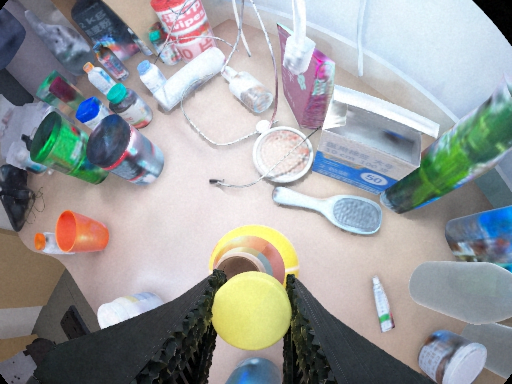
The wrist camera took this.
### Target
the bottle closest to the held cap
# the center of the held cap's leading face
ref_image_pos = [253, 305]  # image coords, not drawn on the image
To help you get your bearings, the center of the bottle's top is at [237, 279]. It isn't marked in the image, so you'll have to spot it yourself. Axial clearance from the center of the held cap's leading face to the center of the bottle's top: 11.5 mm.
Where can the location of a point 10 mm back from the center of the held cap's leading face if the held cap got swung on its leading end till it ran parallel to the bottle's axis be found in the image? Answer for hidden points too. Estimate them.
[249, 311]
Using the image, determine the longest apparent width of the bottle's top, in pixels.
51
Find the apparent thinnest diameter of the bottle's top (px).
49
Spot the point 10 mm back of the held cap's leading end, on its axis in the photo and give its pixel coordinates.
[251, 311]
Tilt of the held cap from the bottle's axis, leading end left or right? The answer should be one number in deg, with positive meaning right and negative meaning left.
-4
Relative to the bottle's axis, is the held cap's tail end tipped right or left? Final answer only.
Right
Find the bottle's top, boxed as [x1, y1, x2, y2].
[213, 254, 263, 303]
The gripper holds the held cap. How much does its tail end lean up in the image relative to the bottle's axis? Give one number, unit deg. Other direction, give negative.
2
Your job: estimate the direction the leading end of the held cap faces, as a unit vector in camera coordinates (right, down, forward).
[0.06, 0.29, 0.96]
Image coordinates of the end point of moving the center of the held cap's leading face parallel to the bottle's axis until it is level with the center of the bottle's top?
[256, 299]
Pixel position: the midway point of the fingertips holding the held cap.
[255, 284]
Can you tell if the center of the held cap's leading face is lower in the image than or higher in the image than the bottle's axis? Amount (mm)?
9.7 mm lower
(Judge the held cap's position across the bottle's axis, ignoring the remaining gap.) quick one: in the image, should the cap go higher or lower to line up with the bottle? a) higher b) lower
a
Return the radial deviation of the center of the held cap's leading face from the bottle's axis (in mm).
13.4
